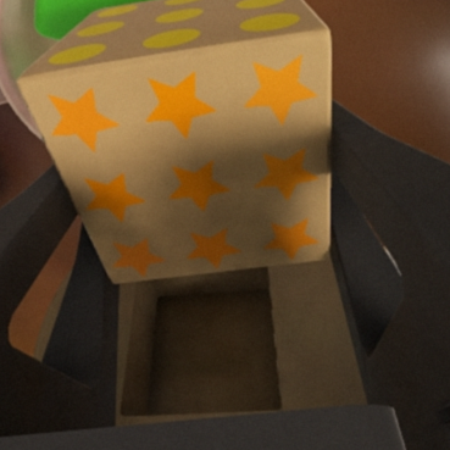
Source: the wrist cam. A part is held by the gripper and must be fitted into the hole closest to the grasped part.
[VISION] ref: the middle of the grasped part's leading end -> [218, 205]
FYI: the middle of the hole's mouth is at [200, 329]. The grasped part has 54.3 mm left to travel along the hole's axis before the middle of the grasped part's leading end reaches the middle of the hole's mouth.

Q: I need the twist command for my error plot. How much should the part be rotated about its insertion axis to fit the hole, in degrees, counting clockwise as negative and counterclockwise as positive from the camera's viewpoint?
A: -2°
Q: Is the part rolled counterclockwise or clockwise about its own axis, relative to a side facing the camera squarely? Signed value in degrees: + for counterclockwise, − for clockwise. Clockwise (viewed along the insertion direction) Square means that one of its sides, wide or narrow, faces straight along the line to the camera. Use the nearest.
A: -7
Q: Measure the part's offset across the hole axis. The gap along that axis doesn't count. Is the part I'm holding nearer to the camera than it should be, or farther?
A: It's farther than it should be.
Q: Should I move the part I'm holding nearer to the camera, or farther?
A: I should move it nearer.
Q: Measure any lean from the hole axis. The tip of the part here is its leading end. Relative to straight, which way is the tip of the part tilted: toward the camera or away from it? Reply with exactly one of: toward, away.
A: toward
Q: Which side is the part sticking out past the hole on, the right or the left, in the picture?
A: right
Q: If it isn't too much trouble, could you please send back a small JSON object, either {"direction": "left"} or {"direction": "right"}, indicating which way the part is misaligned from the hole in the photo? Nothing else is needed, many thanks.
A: {"direction": "right"}
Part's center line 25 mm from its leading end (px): [203, 132]
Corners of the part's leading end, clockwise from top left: [144, 167], [294, 146], [330, 262], [111, 287]
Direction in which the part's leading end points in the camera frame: [0.15, 0.80, 0.57]
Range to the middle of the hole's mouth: 16.0 cm
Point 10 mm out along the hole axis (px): [196, 320]
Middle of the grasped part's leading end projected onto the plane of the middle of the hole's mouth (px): [235, 280]
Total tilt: 16°
